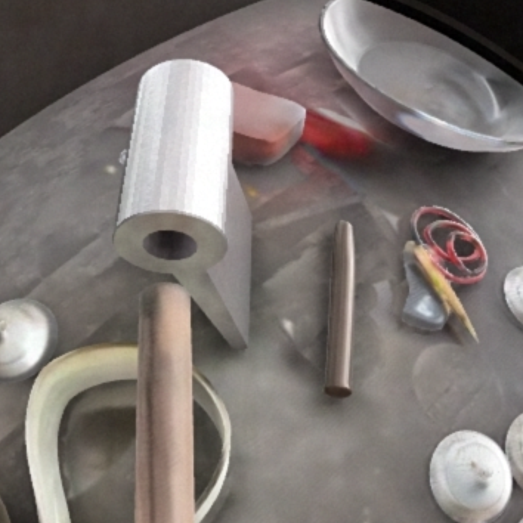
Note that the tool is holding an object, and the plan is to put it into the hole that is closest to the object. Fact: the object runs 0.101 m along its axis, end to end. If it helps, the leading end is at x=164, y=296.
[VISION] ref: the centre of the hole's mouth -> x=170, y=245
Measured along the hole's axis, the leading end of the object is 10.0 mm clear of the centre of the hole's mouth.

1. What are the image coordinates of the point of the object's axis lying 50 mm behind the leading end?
x=164, y=521

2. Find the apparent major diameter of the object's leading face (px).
50 px

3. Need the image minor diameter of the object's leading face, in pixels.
29 px

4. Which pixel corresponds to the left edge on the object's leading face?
x=138, y=296

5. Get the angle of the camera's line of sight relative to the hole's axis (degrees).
56 degrees

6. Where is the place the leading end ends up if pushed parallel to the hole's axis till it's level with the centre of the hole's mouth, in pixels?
x=168, y=259

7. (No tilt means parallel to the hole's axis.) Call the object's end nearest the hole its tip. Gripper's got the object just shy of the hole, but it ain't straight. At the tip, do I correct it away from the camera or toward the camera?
Toward

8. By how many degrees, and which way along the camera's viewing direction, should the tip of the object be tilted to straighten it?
8° toward the camera

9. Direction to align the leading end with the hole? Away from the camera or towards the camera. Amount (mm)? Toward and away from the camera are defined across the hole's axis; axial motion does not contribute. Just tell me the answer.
Towards, 5.7 mm

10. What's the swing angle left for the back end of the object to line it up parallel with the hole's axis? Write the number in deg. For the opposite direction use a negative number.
+4

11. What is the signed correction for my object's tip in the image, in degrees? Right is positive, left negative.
4°
